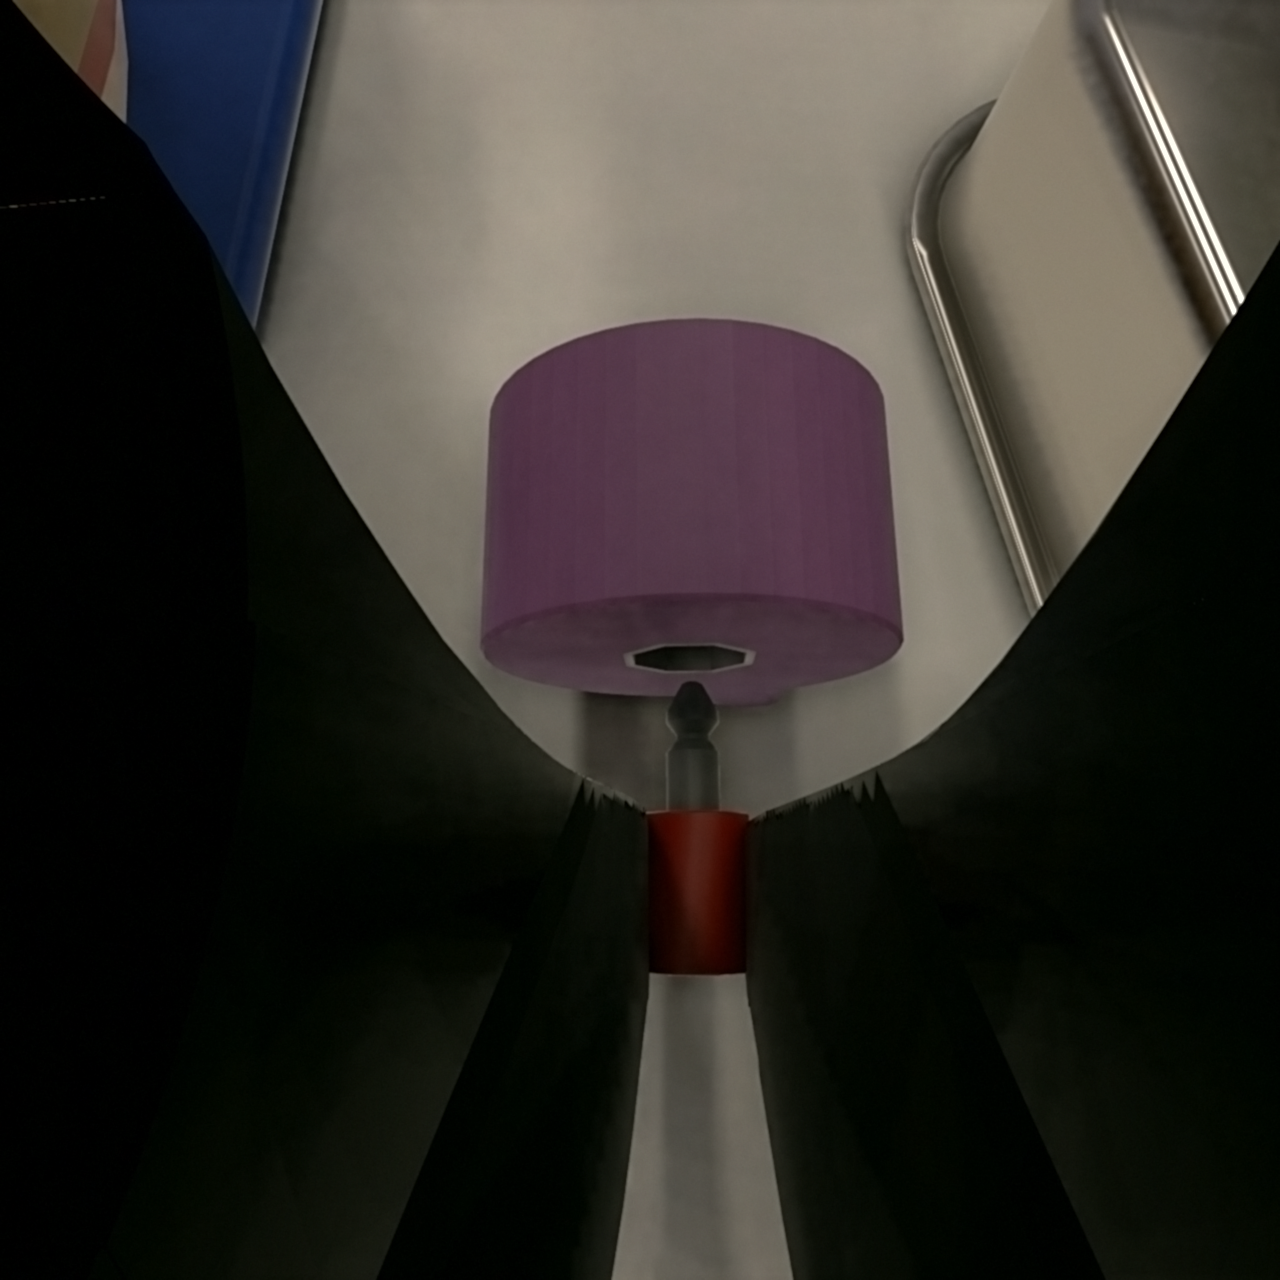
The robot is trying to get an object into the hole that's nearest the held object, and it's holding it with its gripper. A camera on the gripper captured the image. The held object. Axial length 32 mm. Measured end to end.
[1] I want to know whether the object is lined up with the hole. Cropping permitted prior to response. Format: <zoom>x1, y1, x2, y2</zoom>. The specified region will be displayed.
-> <zoom>420, 580, 900, 1060</zoom>
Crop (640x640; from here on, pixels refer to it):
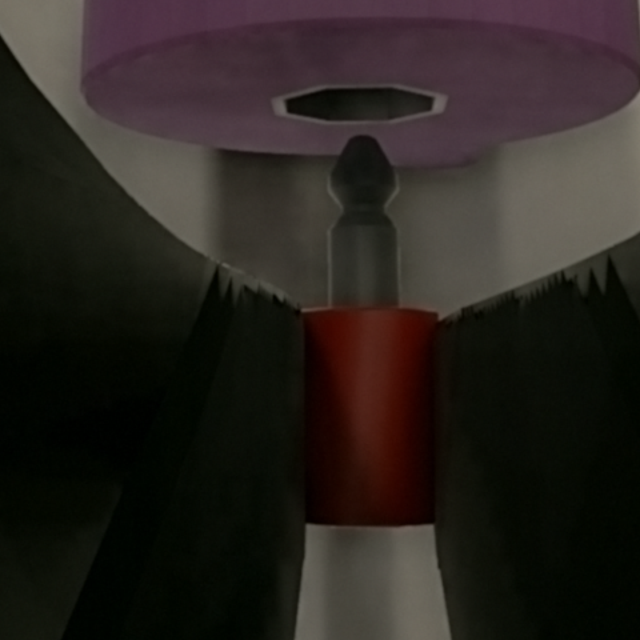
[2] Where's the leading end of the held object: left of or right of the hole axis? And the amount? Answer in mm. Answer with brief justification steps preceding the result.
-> Leading end at (362, 136), hole at (359, 105)
Gap along the axis ≈ 1.8 mm
Pushed straight in, it lands at (361, 116)
Its miss has a component of 2.7 px right
Scale that way ≈ 11.65 px/mm
Offset = 2.7 / 11.65 = 0.2 mm
Answer: right, 0.2 mm
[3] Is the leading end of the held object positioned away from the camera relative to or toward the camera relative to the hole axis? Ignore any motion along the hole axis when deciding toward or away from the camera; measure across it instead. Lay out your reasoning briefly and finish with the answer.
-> Leading end at (362, 136), hole at (359, 105)
Gap along the axis ≈ 1.8 mm
Pushed straight in, it lands at (361, 116)
Its miss has a component of 10.8 px away from the camera
Scale that way ≈ 2.54 px/mm
Offset = 10.8 / 2.54 = 4.3 mm
Answer: away
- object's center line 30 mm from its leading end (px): (367, 500)
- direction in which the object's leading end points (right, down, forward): [0.00, -0.96, 0.27]
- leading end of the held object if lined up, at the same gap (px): (359, 126)
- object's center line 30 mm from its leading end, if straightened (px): (369, 500)
